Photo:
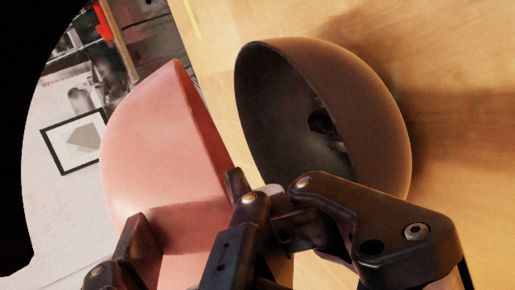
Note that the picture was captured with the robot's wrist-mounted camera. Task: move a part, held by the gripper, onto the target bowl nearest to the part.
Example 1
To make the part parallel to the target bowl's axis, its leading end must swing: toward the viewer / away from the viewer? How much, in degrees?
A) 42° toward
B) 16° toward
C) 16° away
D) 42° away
C
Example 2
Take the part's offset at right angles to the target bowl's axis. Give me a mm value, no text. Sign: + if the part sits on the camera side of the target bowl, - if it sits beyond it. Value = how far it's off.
20
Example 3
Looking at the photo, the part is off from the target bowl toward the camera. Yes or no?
Yes
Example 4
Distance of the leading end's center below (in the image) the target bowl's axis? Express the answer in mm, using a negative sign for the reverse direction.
0
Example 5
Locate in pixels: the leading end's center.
[235, 181]
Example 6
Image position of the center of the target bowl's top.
[287, 157]
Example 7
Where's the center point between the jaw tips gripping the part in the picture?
[193, 207]
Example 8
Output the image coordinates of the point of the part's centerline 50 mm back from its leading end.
[164, 214]
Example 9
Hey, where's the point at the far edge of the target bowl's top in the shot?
[258, 171]
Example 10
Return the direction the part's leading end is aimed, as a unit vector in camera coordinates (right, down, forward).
[0.91, -0.41, 0.03]
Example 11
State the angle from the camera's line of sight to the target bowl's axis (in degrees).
69°
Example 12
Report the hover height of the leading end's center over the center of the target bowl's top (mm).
47 mm
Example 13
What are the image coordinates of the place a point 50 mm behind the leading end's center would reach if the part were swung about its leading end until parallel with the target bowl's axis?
[162, 216]
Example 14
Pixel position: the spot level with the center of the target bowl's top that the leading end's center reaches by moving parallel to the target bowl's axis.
[296, 152]
